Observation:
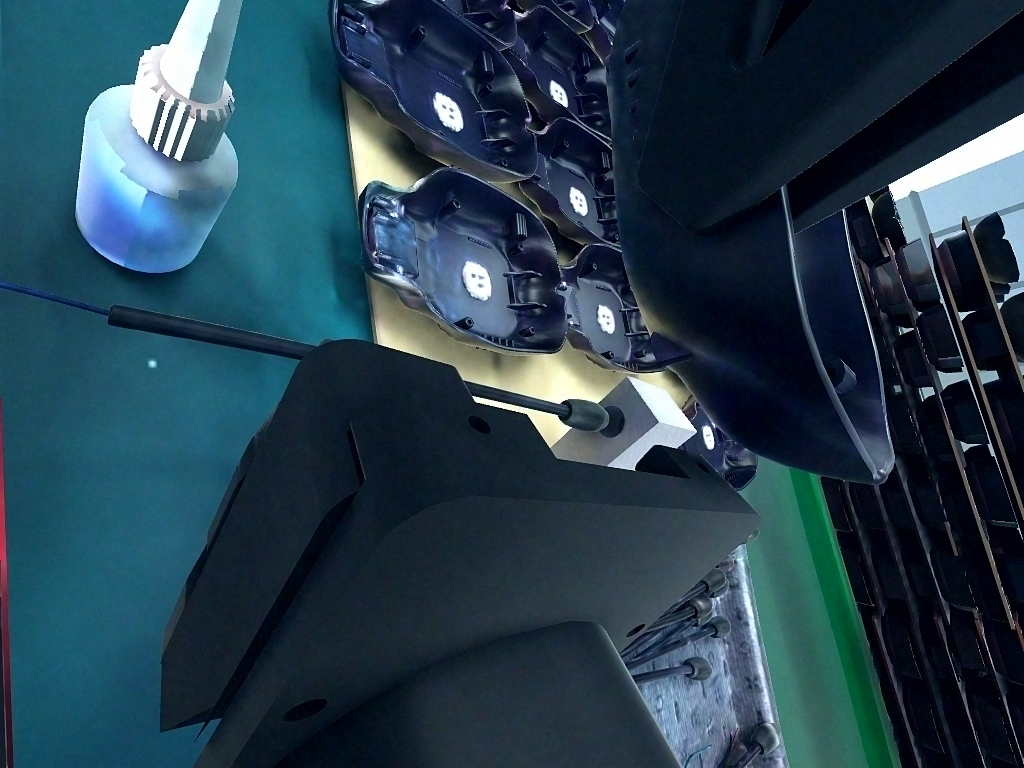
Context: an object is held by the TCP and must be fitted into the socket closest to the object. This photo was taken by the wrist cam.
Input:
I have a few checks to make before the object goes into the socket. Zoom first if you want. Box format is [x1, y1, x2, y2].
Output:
[520, 320, 660, 460]
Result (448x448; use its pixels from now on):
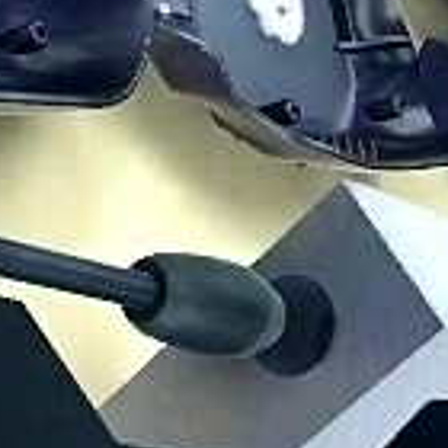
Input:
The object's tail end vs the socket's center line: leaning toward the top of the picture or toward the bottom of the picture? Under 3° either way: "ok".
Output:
ok
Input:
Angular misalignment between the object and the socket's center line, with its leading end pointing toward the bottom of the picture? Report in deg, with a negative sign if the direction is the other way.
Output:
-1
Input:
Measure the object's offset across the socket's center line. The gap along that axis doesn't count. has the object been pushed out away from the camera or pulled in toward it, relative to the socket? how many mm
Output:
pushed out away from the camera, 4.0 mm
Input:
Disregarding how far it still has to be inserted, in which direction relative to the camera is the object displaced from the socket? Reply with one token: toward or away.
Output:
away
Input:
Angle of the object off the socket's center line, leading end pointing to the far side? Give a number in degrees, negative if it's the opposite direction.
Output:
0
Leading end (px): (259,317)
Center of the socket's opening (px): (290,325)
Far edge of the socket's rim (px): (248,315)
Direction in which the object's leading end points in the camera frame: [0.72, 0.18, 0.67]
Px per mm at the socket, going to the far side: 5.6
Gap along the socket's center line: 2.3 mm
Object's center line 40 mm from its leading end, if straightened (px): (85,277)
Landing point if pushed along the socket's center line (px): (268,319)
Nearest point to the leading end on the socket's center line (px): (281,323)
